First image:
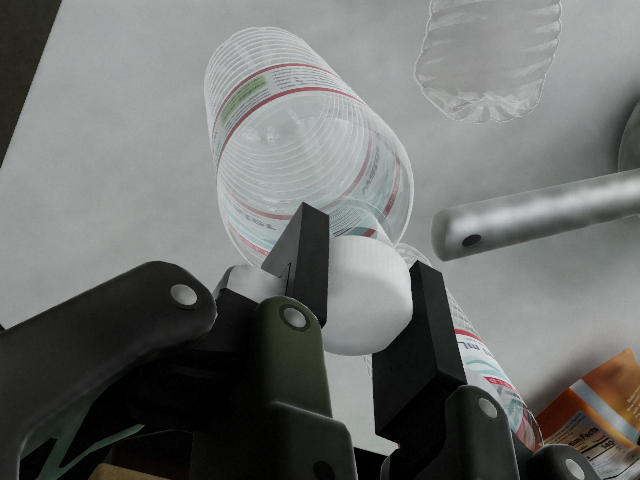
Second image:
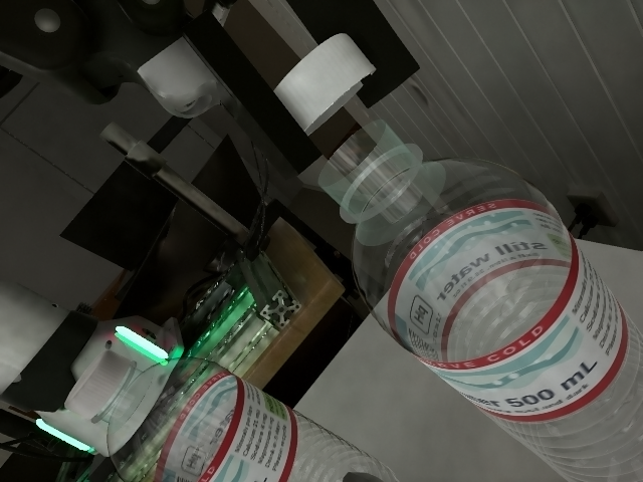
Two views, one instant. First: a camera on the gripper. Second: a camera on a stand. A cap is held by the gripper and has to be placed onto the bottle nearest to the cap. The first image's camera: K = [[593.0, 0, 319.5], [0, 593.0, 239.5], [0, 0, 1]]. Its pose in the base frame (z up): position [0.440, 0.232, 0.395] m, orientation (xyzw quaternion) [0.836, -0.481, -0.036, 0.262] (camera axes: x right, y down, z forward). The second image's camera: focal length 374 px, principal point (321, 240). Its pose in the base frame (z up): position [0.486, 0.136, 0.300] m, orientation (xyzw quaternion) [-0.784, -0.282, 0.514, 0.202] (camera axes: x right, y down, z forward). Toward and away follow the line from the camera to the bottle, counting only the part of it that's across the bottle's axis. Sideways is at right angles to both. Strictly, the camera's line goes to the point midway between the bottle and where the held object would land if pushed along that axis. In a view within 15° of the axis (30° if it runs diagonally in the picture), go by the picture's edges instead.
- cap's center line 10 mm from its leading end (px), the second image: (307, 77)
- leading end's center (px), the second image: (333, 109)
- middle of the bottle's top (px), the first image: (342, 247)
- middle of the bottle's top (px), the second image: (376, 180)
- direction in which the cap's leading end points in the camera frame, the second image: [0.65, 0.74, 0.16]
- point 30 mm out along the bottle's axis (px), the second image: (299, 99)
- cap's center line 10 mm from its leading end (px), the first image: (351, 312)
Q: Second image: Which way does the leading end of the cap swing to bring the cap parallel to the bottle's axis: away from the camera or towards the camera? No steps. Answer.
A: away
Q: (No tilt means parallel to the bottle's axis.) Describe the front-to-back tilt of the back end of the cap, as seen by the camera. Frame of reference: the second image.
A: Leaning away from the camera
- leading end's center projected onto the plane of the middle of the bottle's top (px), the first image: (331, 238)
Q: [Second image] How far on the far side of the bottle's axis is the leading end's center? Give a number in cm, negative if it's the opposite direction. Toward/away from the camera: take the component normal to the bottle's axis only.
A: 0.0
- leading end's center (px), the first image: (351, 283)
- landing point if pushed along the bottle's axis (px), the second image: (388, 169)
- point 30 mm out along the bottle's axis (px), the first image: (372, 311)
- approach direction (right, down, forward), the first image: [-0.19, -0.47, 0.86]
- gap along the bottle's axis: 2.2 cm
